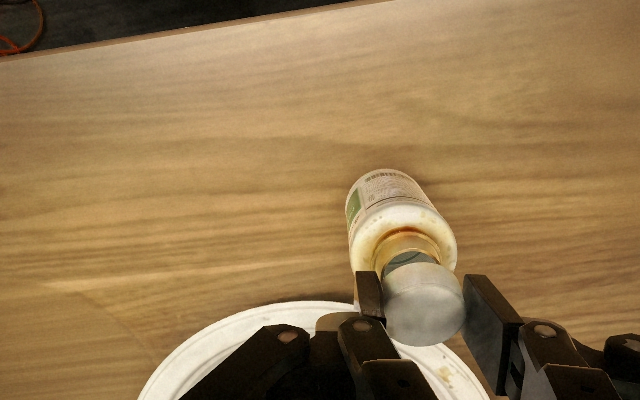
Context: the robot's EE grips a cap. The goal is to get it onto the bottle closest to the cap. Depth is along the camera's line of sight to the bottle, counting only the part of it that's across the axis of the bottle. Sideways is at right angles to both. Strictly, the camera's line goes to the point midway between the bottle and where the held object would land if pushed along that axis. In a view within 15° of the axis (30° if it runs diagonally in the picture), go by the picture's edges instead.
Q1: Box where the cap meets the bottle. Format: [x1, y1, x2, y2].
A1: [350, 190, 500, 340]
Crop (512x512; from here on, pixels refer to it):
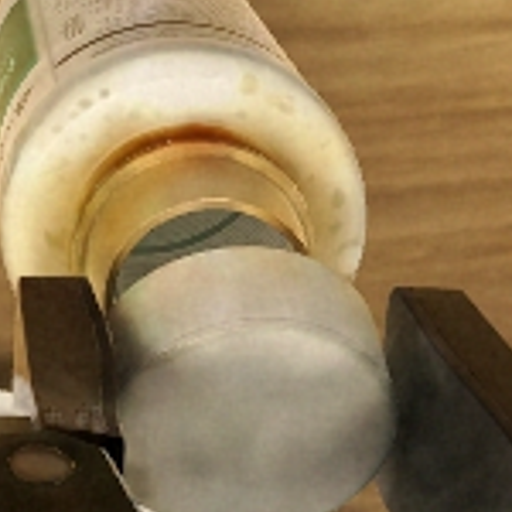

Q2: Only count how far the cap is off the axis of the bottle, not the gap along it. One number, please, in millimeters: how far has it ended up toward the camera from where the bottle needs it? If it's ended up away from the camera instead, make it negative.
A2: -1.8 mm

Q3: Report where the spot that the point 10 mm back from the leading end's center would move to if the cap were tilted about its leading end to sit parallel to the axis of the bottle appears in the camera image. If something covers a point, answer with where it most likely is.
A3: [249, 403]

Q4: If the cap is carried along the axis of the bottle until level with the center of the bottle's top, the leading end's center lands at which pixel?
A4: [216, 316]

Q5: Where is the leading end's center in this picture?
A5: [231, 355]

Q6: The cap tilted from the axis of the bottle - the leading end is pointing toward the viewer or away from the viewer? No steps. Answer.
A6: Toward

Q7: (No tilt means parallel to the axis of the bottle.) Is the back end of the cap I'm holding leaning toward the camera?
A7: No.

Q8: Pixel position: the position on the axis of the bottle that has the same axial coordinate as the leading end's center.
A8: [226, 339]

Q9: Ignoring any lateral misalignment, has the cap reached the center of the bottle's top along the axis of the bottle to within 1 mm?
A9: No

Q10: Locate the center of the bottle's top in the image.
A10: [211, 300]
